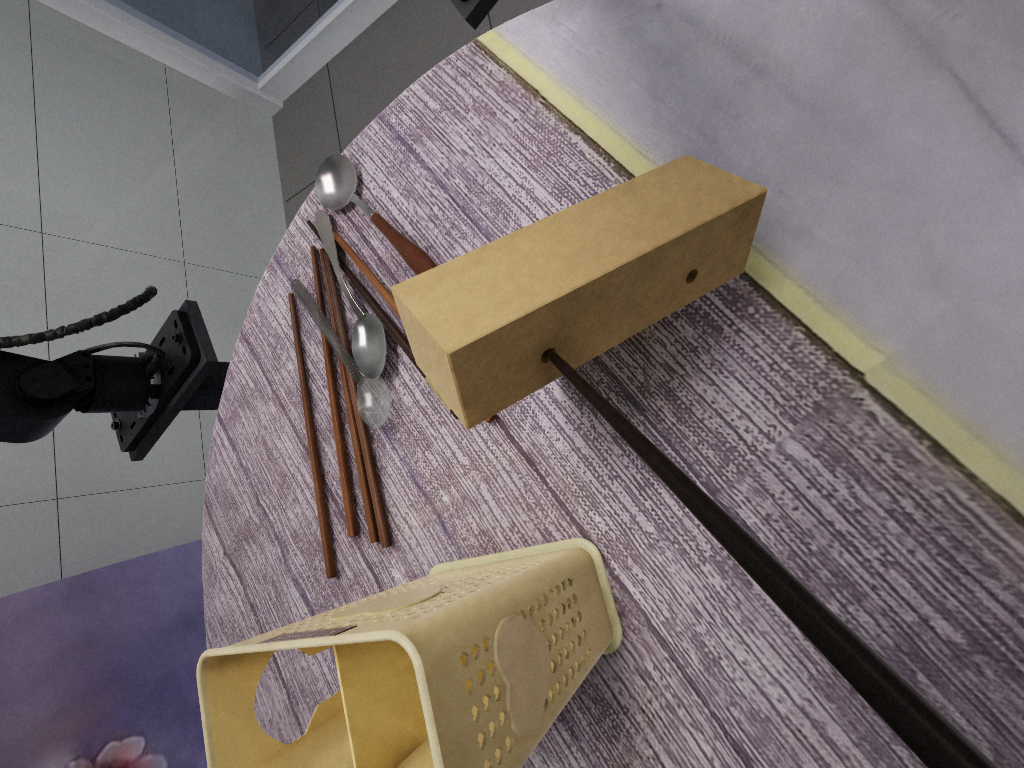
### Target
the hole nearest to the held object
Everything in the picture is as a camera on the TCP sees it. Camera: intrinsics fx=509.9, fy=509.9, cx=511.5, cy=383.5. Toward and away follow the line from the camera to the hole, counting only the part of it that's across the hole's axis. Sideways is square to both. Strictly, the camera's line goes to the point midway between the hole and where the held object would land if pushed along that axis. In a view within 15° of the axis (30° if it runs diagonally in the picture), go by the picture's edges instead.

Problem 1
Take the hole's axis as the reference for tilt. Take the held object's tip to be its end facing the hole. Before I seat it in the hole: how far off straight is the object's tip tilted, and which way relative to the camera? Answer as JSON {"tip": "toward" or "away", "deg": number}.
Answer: {"tip": "away", "deg": 14}

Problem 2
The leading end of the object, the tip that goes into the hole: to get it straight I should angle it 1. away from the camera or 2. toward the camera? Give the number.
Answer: 2

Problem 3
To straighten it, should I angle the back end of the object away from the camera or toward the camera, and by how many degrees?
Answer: Away from the camera, 14 degrees

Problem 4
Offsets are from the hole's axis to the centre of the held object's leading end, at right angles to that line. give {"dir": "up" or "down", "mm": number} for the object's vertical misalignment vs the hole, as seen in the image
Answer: {"dir": "up", "mm": 1.0}
